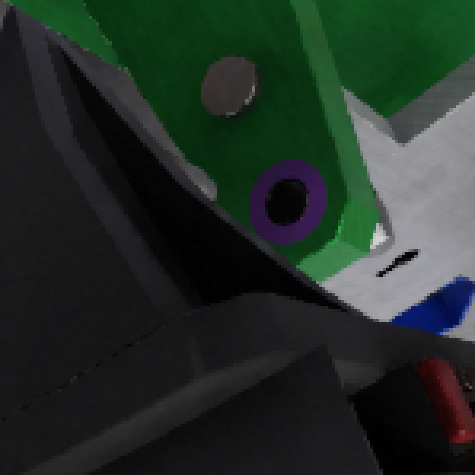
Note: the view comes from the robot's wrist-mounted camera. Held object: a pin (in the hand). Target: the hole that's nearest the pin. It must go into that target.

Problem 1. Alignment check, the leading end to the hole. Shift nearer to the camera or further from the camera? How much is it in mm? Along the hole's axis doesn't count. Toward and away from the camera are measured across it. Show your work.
Leading end at [204, 196], hole at [287, 201]
Gap along the axis ≈ 29.6 mm
Pushed straight in, it lands at [286, 231]
Its miss has a component of 11.2 px nearer to the camera
Scale that way ≈ 4.19 px/mm
Offset = 11.2 / 4.19 = 2.7 mm
So: Further, 2.7 mm

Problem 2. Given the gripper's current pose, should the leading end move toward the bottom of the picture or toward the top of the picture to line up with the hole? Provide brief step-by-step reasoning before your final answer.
Leading end at [204, 196], hole at [287, 201]
Gap along the axis ≈ 29.6 mm
Pushed straight in, it lands at [286, 231]
Its miss has a component of 27.3 px toward the bottom of the picture
Scale that way ≈ 4.97 px/mm
Offset = 27.3 / 4.97 = 5.5 mm
So: Up

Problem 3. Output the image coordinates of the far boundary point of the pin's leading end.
[192, 191]

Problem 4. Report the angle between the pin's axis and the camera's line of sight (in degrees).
45°

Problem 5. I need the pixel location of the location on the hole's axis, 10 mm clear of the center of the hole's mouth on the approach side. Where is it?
[262, 190]
